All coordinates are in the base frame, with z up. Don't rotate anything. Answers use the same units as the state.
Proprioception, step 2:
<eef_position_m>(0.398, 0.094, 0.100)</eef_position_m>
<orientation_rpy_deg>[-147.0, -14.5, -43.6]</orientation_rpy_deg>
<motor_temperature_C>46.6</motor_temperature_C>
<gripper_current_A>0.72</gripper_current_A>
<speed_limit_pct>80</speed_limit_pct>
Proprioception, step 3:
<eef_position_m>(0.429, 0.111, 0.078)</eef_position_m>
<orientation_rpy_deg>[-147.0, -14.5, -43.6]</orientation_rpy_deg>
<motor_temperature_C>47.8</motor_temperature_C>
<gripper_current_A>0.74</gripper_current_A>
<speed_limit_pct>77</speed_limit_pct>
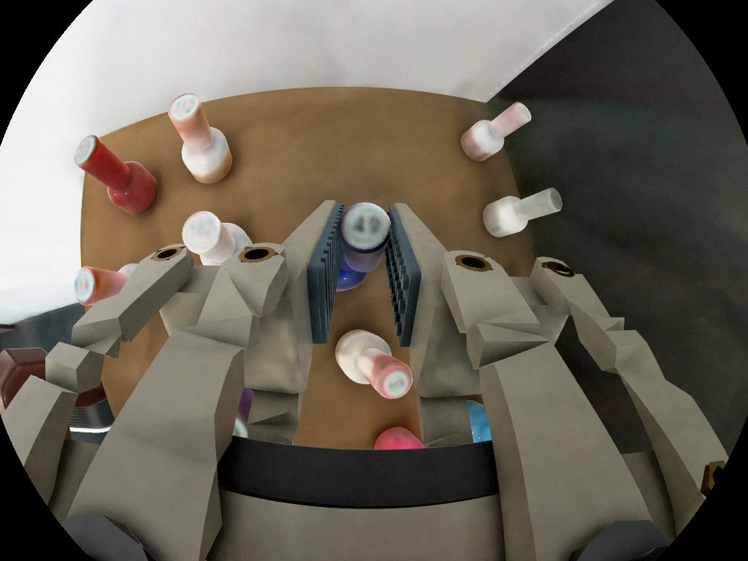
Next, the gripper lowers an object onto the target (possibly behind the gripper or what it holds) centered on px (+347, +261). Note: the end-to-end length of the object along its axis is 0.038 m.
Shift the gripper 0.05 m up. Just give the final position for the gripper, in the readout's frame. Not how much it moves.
(0.429, 0.111, 0.128)
